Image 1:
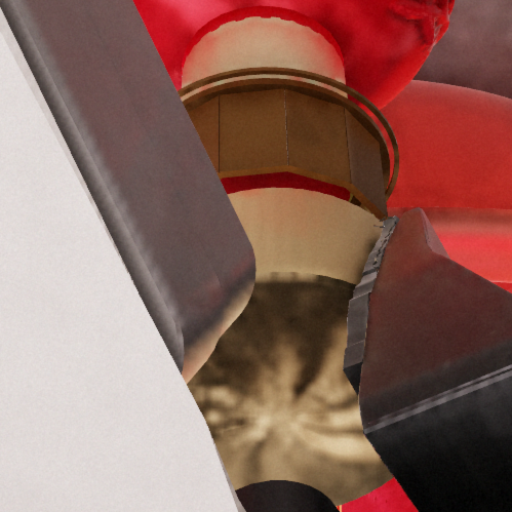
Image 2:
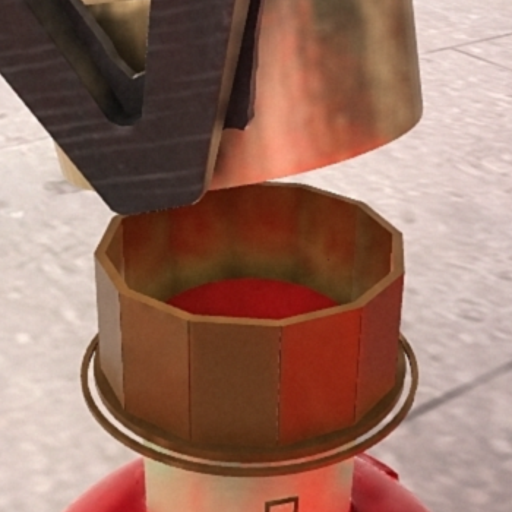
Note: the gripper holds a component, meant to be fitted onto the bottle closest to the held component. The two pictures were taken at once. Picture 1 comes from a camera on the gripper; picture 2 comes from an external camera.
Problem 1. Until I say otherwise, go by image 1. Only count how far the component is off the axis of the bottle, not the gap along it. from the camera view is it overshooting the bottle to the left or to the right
to the right

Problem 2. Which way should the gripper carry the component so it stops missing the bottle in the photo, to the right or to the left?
It should carry it to the left.

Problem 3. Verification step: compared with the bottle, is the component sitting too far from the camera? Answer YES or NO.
NO

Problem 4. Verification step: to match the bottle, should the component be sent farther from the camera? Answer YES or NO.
YES

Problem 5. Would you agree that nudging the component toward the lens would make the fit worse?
Yes

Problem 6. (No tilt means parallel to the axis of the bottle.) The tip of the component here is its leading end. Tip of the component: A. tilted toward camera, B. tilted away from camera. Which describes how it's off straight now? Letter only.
B
